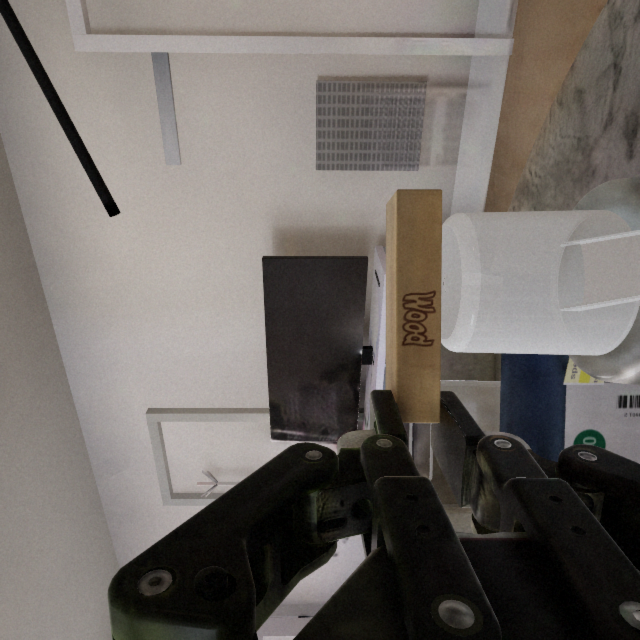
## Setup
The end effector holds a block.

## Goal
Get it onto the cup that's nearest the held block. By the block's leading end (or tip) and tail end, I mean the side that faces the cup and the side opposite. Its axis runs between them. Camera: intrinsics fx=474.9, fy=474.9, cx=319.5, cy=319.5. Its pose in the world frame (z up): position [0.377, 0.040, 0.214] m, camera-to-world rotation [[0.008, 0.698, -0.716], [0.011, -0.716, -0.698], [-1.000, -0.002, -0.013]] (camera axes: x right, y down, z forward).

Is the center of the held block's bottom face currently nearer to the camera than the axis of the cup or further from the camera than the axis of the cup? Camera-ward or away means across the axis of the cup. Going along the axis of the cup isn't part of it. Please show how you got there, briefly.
Leading end at [432, 306], cup at [444, 283]
Gap along the axis ≈ 1.4 mm
Pushed straight on, it lands at [436, 306]
Its miss has a component of 7.3 px further from the camera
Scale that way ≈ 0.8 px/mm
Offset = 7.3 / 0.8 = 9.1 mm
So: Further
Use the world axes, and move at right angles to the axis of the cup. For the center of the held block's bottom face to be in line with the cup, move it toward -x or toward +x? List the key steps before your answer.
Move toward the bottom of the picture ≈ -7.9 mm, along [0.66, -0.75, 0.00]
Move further from the camera ≈ -9.1 mm, along [-0.75, -0.66, 0.00]
x: -7.9 × 0.66 + -9.1 × -0.75 = 1.6 mm
So: +x
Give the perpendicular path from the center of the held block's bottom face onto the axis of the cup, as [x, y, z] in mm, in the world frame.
[1.7, 11.9, 0.0]
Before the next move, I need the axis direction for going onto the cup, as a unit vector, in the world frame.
[0.00, 0.00, -1.00]
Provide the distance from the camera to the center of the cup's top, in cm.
15.9 cm
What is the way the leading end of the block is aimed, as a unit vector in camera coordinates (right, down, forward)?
[1.00, -0.01, 0.00]
